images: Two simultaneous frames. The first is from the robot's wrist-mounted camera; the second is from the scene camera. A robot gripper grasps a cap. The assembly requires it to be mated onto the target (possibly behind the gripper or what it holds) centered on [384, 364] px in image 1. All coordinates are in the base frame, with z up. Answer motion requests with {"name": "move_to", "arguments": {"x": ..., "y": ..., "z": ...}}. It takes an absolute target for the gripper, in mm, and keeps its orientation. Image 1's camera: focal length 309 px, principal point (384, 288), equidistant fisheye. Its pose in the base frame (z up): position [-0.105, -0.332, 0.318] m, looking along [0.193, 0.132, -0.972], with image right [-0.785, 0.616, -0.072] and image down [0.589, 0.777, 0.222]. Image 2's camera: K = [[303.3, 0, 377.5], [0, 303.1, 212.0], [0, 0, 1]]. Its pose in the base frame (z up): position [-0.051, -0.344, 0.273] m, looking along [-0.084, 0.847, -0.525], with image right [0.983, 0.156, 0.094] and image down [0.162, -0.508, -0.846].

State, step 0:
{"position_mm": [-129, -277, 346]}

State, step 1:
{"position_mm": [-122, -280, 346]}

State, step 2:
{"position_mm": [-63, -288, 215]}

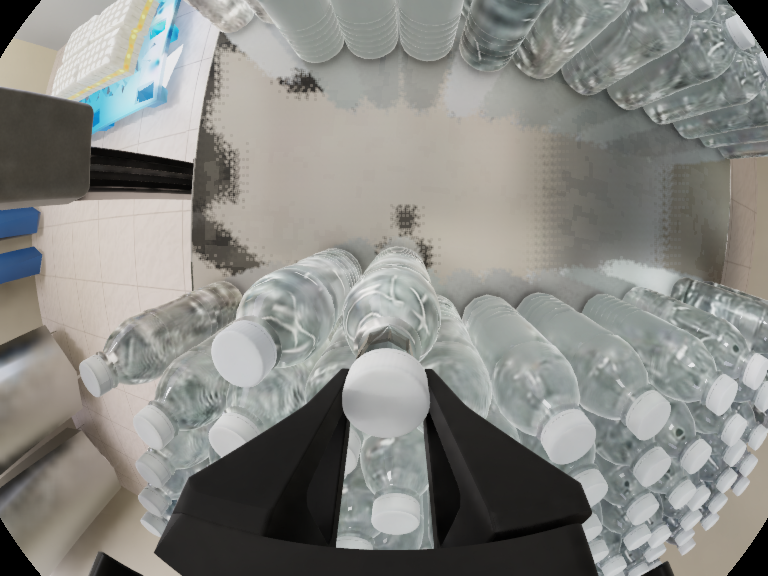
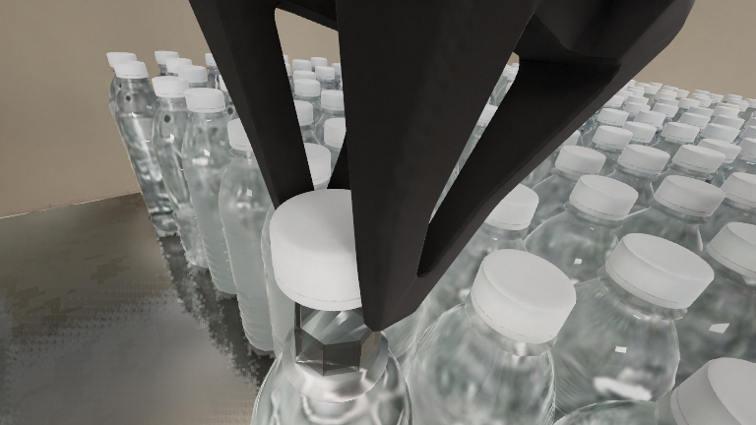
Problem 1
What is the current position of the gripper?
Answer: [-63, -288, 215]

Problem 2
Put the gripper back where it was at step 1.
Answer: {"name": "move_to", "arguments": {"x": -122, "y": -280, "z": 346}}

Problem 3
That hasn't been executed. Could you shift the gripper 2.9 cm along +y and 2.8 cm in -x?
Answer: {"name": "move_to", "arguments": {"x": -91, "y": -259, "z": 215}}

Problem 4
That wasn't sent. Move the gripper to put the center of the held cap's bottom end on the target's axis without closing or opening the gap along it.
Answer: {"name": "move_to", "arguments": {"x": -62, "y": -289, "z": 215}}
